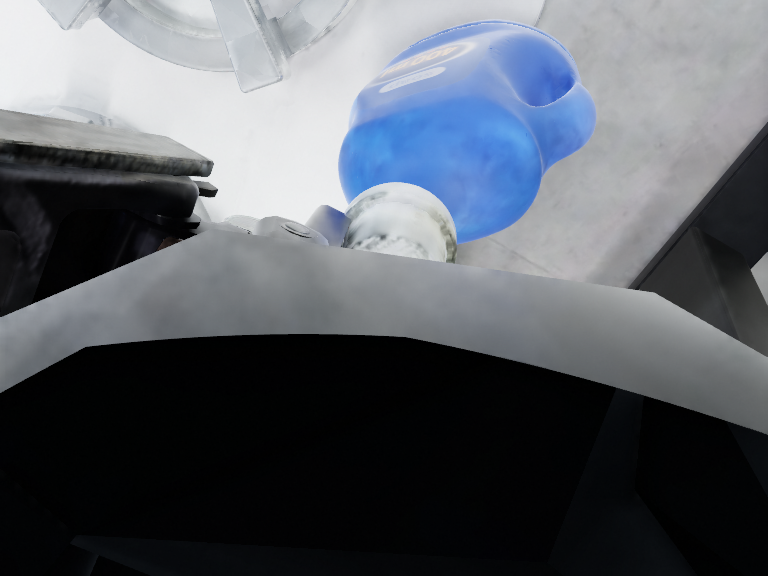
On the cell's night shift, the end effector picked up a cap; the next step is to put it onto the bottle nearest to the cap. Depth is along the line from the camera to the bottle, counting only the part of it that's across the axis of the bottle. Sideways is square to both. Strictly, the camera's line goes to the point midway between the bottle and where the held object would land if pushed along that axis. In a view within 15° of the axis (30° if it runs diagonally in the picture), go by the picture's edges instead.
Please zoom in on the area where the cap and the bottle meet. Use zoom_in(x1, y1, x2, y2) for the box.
zoom_in(330, 180, 520, 370)
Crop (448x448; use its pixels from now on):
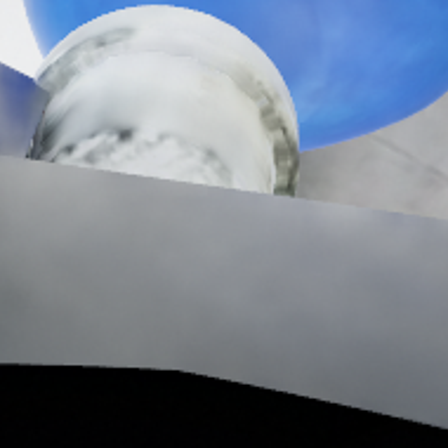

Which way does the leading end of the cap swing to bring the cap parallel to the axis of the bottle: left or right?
right

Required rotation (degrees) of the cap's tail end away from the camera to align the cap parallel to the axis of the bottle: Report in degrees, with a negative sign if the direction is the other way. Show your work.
If it were straight, the cap would be seen about 28° from end-on
It's seen about 20° from end-on
Its tail end leans 28 - 20 = 8° closer to the camera, so its leading end points farther from the camera
Answer: 8

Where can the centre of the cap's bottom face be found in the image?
[158, 139]

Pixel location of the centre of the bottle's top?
[243, 45]

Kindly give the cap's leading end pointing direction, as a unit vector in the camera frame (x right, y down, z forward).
[0.08, -0.40, 0.91]

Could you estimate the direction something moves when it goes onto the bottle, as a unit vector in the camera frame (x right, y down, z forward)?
[0.22, -0.47, 0.85]

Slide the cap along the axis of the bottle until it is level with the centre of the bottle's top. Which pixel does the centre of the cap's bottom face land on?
[208, 37]

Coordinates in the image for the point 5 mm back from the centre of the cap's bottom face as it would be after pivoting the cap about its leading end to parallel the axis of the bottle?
[146, 163]
